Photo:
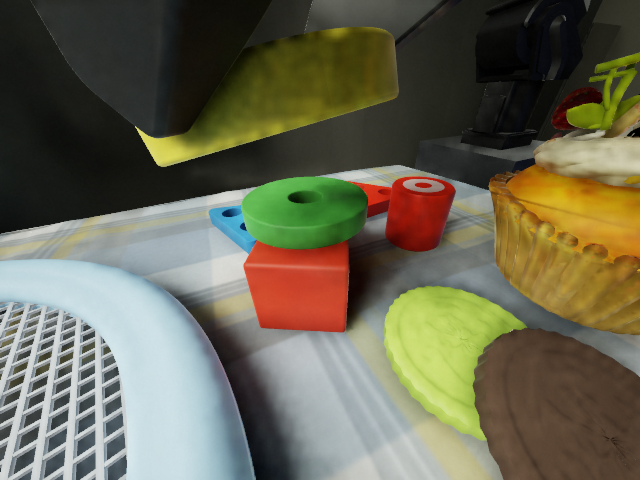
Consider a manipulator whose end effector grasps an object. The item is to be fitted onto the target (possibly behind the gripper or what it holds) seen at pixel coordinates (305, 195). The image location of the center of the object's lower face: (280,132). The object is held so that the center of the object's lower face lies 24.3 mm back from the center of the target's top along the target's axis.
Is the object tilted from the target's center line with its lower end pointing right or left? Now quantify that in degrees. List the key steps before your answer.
Lower end at (280,132)
10 mm back along its center line: (261,71)
If it were straight, that would be at (273,68)
The difference has a component of 12.5 px left
At about 5.83 px/mm, that's 12.5 / 5.83 = 2.1 mm
Its upper end leans asin(2.1 / 10) = 12° that way, so its lower end points right
Answer: 12 deg right
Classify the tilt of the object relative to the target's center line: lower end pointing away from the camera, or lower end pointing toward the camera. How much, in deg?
7 deg toward
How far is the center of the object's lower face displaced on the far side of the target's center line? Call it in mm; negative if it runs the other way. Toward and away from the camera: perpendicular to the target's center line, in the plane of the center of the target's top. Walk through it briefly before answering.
Lower end at (280,132), target at (305,195)
Gap along the axis ≈ 24.3 mm
Pushed straight on, it lands at (292,236)
Its miss has a component of 38.8 px toward the camera
Scale that way ≈ 1.47 px/mm
Offset = 38.8 / 1.47 = 26.4 mm
Answer: -26.4
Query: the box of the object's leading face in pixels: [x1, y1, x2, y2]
[159, 97, 398, 168]
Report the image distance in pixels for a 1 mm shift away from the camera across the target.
1.1
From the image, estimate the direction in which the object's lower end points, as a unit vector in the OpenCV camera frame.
[0.25, 0.85, 0.45]
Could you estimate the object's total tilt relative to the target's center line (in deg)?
14
